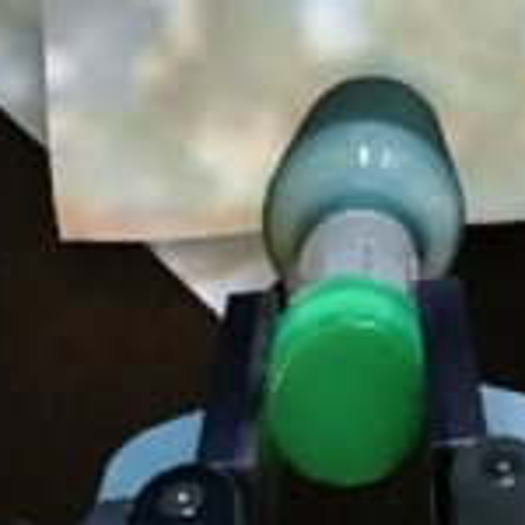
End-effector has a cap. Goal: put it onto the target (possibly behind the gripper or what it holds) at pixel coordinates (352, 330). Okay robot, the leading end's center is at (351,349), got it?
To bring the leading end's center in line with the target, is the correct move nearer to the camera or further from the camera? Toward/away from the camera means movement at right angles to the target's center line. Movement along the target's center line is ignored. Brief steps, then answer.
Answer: Leading end at (351,349), target at (352,330)
Gap along the axis ≈ 2.0 mm
Pushed straight on, it lands at (352,344)
Its miss has a component of 14.3 px further from the camera
Scale that way ≈ 6.03 px/mm
Offset = 14.3 / 6.03 = 2.4 mm
Final answer: Nearer
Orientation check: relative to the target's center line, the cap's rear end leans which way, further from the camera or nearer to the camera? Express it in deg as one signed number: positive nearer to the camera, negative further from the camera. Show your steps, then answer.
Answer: If it were straight, the cap would be seen about 22° from end-on
It's seen about 22° from end-on
Its rear end leans 22 - 22 = 0°
Final answer: 0
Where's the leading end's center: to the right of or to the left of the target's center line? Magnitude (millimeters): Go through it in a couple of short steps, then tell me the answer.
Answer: Leading end at (351,349), target at (352,330)
Gap along the axis ≈ 2.0 mm
Pushed straight on, it lands at (352,344)
Its miss has a component of 1.5 px to the right
Scale that way ≈ 6.1 px/mm
Offset = 1.5 / 6.1 = 0.2 mm
Final answer: 0.2 mm right
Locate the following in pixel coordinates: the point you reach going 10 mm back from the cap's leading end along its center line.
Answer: (349,375)
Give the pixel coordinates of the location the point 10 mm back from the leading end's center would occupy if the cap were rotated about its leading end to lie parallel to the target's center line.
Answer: (349,375)
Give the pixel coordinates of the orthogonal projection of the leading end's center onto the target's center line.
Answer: (351,334)
